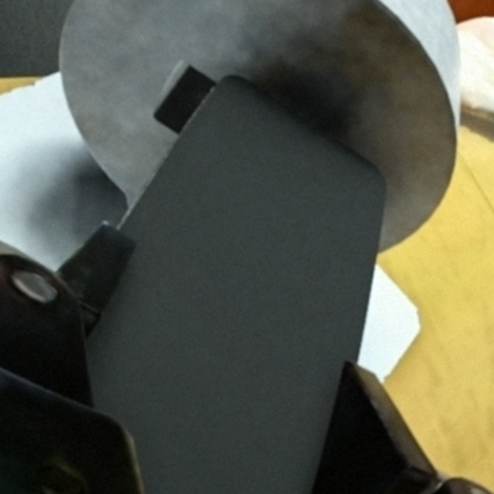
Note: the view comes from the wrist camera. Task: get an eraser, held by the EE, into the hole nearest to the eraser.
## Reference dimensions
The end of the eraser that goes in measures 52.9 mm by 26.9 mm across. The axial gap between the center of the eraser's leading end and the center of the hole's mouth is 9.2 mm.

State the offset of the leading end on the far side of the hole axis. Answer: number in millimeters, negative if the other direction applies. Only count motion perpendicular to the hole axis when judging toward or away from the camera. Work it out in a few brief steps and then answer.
Leading end at (286, 150), hole at (239, 137)
Gap along the axis ≈ 9.2 mm
Pushed straight in, it lands at (295, 128)
Its miss has a component of 31.6 px closer to the camera
Scale that way ≈ 2.43 px/mm
Offset = 31.6 / 2.43 = 13.0 mm
So: -13.0
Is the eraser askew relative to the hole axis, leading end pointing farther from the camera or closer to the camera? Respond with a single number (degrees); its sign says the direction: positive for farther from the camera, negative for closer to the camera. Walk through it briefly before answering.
If it were straight, the eraser would be seen about 46° from end-on
It's seen about 39° from end-on
Its back end leans 46 - 39 = 7° closer to the camera, so its leading end points farther from the camera
So: 7
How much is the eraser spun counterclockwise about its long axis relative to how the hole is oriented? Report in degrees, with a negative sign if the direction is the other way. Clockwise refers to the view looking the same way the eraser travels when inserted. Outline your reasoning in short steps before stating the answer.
Across its leading end, its midline runs from (214, 103) to (354, 194)
Matched to the hole, that would run from (214, 103) to (355, 194)
So it's rolled about 1° clockwise
So: -1
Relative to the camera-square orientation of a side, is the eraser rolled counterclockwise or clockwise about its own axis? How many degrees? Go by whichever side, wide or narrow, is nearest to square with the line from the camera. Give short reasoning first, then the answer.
Across its leading end, its midline runs from (214, 103) to (354, 194)
Square to the camera, that would run from (207, 119) to (365, 180)
So it's rolled about 15° clockwise
So: Clockwise, 15°
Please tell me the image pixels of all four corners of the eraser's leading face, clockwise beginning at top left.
(237, 69), (383, 167), (328, 219), (193, 132)
